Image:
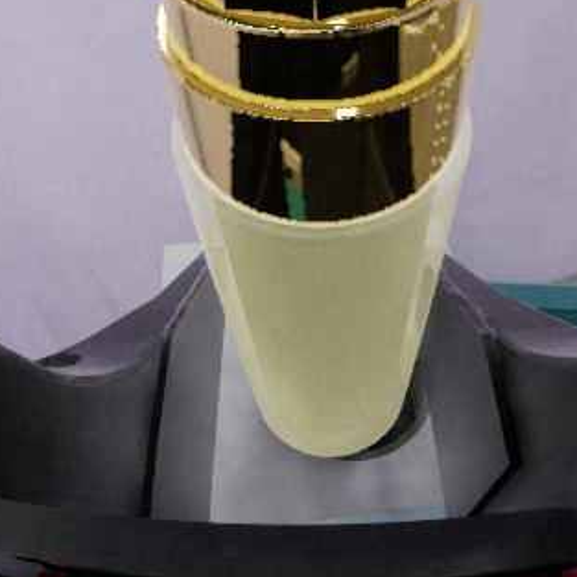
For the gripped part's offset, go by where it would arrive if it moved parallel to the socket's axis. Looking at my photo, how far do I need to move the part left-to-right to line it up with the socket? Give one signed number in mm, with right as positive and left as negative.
+7 mm
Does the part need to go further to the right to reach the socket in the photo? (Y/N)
Y
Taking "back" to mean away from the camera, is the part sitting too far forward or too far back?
too far forward
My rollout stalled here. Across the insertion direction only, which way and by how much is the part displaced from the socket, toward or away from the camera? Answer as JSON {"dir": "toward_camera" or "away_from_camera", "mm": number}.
{"dir": "toward_camera", "mm": 4}
